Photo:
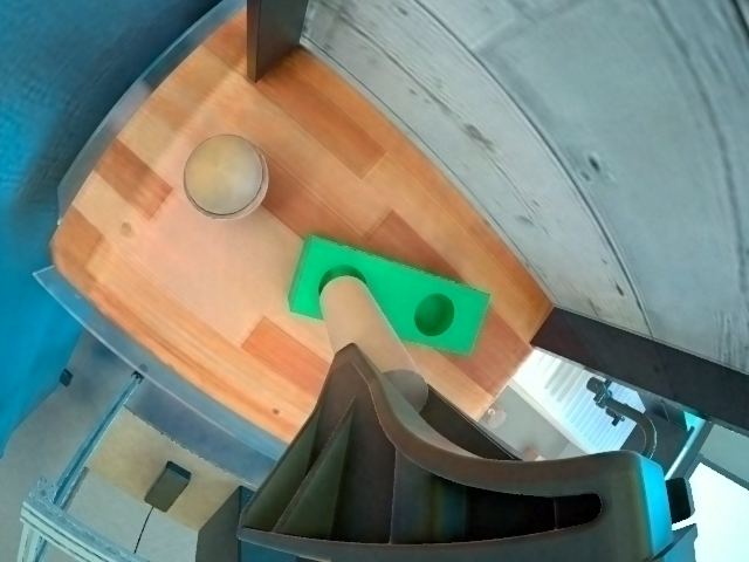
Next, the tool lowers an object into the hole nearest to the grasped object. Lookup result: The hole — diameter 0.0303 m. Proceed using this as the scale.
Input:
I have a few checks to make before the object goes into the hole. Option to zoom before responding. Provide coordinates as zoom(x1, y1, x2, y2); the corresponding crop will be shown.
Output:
zoom(260, 220, 430, 390)
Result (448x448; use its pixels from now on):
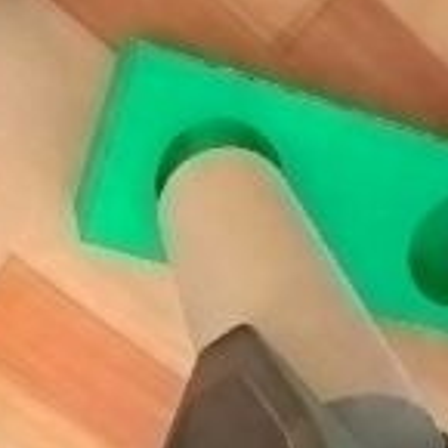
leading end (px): [224, 210]
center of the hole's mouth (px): [220, 183]
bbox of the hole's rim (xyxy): [155, 118, 283, 246]
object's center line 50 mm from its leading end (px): [277, 329]
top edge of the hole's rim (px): [219, 118]
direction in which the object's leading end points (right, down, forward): [-0.26, -0.37, 0.89]
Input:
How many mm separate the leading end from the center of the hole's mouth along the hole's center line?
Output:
Hard to tell from this far: probably 2 to 25 mm. A closer look would settle it.
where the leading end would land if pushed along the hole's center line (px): [214, 199]
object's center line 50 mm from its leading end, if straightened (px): [283, 275]
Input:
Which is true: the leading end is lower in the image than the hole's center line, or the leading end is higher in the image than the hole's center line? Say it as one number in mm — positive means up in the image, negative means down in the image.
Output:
-4
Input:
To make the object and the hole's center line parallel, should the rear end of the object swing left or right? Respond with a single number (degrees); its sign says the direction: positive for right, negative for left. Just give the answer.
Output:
+1
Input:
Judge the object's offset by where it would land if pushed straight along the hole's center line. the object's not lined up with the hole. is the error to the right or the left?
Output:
to the left
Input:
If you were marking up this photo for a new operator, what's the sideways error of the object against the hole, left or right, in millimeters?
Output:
Left, 2 mm
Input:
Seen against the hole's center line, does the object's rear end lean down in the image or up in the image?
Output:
down
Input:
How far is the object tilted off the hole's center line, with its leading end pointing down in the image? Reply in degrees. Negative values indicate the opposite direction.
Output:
-12
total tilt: 12°
